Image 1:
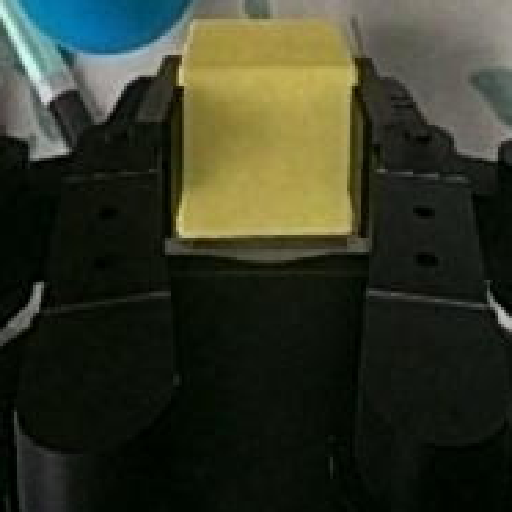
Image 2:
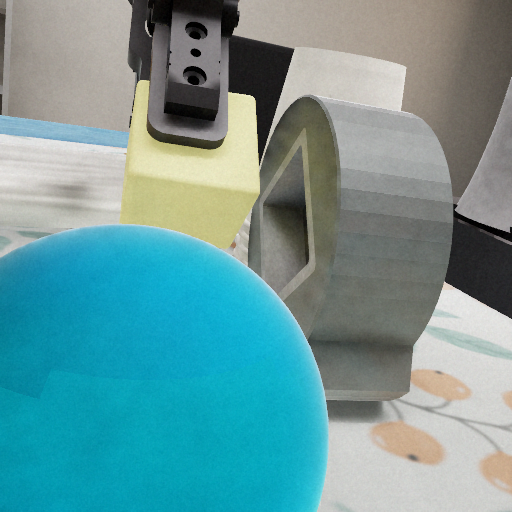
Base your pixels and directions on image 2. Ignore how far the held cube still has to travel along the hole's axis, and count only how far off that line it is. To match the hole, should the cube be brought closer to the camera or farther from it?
Closer
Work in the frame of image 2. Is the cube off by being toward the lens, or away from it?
Away from the lens, 8.2 mm.
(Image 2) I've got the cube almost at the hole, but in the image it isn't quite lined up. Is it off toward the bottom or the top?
top
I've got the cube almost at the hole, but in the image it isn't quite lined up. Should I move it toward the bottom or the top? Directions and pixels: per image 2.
bottom
